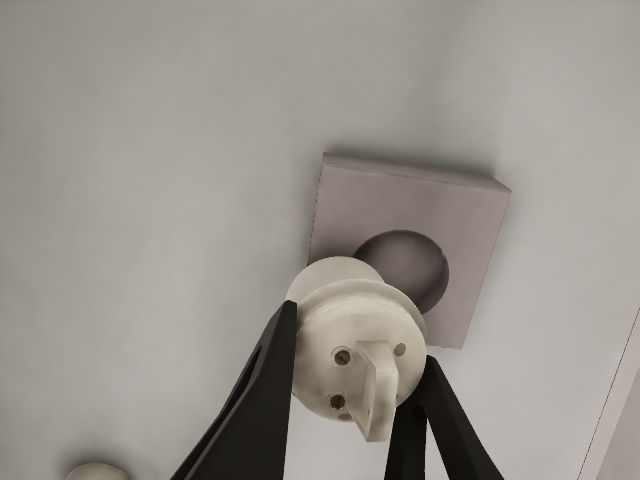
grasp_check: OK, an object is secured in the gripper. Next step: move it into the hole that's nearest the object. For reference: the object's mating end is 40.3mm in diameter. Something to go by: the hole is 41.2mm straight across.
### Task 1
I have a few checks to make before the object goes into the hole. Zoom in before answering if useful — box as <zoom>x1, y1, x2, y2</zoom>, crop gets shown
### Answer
<zoom>240, 140, 580, 480</zoom>
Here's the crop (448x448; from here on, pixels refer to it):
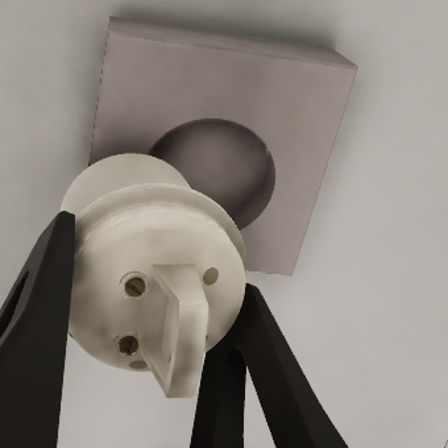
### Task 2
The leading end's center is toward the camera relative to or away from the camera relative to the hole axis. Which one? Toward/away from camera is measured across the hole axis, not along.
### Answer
away
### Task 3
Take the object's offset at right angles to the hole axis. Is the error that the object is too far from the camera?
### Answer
Yes
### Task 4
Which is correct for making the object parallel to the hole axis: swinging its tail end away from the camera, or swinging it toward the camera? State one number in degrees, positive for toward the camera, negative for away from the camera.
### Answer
-1
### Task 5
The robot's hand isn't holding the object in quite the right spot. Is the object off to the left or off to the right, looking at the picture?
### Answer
It's off to the left.
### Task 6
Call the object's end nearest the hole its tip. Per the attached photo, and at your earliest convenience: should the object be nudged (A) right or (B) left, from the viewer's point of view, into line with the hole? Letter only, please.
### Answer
A
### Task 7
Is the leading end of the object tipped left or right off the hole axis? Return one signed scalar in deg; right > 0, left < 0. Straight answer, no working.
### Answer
-9
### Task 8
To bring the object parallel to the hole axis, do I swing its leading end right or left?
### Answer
right
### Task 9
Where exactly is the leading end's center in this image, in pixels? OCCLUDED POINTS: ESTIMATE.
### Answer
[127, 215]
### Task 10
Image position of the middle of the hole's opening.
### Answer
[207, 181]
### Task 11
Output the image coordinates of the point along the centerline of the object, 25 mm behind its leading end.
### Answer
[143, 261]
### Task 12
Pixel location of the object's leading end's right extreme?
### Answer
[192, 200]
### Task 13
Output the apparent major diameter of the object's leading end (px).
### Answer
136
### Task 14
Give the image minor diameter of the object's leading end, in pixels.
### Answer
119
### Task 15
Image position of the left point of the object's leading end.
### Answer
[60, 230]
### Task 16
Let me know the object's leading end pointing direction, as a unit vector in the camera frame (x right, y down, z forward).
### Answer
[-0.13, -0.34, 0.93]
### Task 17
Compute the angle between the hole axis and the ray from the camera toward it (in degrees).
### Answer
28
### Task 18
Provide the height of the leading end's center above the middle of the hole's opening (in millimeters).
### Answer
9.5
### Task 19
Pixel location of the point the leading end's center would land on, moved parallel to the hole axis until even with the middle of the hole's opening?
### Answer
[126, 199]
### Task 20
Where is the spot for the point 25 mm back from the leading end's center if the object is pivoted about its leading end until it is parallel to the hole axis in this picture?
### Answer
[128, 265]
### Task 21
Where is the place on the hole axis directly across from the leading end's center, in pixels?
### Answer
[211, 196]
